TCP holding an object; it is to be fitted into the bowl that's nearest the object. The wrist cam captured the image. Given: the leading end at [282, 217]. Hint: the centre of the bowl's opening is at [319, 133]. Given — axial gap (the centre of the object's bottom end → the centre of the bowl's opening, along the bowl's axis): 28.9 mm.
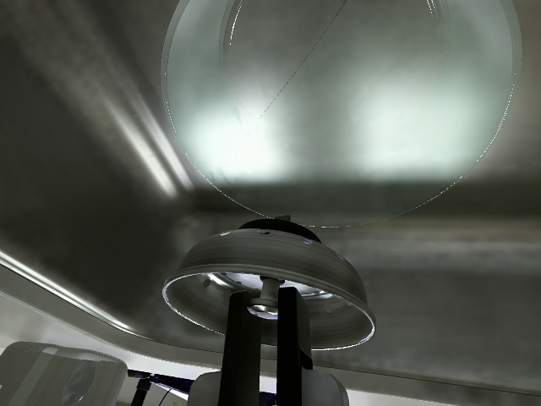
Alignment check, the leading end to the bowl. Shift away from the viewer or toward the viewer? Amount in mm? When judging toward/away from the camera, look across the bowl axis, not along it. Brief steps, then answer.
Leading end at [282, 217], bowl at [319, 133]
Gap along the axis ≈ 28.9 mm
Pushed straight in, it lands at [289, 176]
Its miss has a component of 45.2 px away from the viewer
Scale that way ≈ 1.5 px/mm
Offset = 45.2 / 1.5 = 30.1 mm
=> toward, 30.1 mm

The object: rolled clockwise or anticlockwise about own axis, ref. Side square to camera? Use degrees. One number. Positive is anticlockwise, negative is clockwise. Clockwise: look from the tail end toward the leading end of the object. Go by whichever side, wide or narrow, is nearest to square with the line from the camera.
31

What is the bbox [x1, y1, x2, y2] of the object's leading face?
[274, 214, 290, 219]

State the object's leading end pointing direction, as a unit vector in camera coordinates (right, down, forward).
[0.16, -0.77, 0.62]

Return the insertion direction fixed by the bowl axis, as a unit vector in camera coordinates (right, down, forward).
[0.16, -0.76, 0.63]

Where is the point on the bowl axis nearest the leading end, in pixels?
[315, 176]
